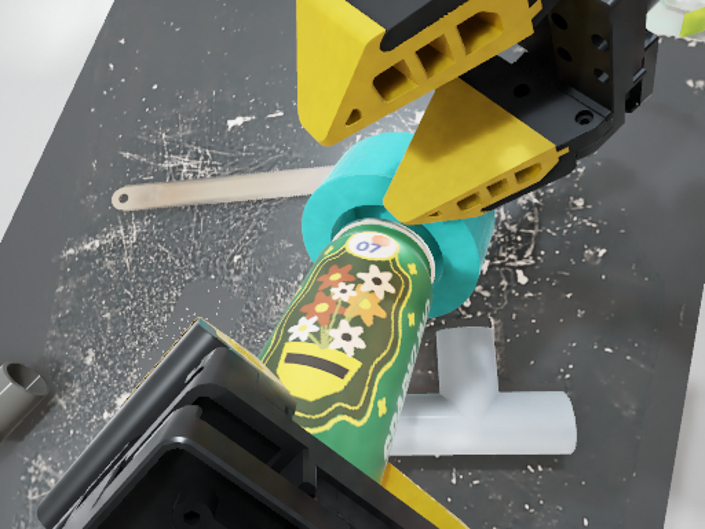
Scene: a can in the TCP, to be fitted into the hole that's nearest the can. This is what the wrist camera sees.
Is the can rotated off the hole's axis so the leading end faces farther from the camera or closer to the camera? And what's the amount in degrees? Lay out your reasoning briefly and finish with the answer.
Leading end at x=381, y=263
50 mm back along its center line: x=350, y=335
If it were straight, that would be at x=341, y=339
The difference has a component of 7.0 px closer to the camera
At about 1.35 px/mm, that's 7.0 / 1.35 = 5.2 mm
Its back end leans asin(5.2 / 50) = 6° that way, so its leading end points farther from the camera
So: 6° farther

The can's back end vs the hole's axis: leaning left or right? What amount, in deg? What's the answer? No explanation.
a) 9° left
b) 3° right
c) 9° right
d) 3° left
b

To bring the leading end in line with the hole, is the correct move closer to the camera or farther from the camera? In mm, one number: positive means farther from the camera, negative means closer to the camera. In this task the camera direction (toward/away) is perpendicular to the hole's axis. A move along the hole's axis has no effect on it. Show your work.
Leading end at x=381, y=263, hole at x=385, y=254
Gap along the axis ≈ 9.7 mm
Pushed straight in, it lands at x=388, y=250
Its miss has a component of 4.5 px closer to the camera
Scale that way ≈ 1.4 px/mm
Offset = 4.5 / 1.4 = 3.2 mm
So: 3.2
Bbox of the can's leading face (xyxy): [330, 217, 435, 303]
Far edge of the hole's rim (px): x=367, y=288
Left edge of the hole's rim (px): x=332, y=226
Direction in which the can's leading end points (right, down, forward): [0.30, -0.60, 0.74]
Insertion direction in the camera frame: [0.38, -0.64, 0.66]
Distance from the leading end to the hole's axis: 3.3 mm
